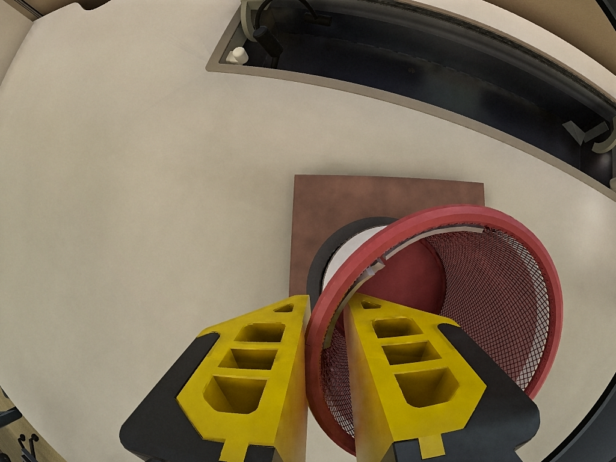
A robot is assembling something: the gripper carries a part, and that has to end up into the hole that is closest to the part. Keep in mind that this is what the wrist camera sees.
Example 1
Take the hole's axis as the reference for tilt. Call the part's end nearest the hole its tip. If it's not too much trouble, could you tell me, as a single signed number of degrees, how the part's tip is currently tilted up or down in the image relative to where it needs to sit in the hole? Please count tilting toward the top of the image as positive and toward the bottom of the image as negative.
+6°
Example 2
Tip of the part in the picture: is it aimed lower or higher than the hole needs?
higher
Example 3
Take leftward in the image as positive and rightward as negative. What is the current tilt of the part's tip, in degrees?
5°
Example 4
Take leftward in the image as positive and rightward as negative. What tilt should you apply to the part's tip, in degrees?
-5°
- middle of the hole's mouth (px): (379, 290)
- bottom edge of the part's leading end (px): (383, 349)
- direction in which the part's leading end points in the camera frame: [0.04, -0.03, 1.00]
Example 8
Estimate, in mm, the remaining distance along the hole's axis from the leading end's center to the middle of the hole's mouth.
Unclear from nearly end-on: probably 9 to 29 mm. A look from the side would help.
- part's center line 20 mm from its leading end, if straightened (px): (392, 295)
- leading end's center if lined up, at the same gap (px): (382, 293)
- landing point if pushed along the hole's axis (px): (384, 287)
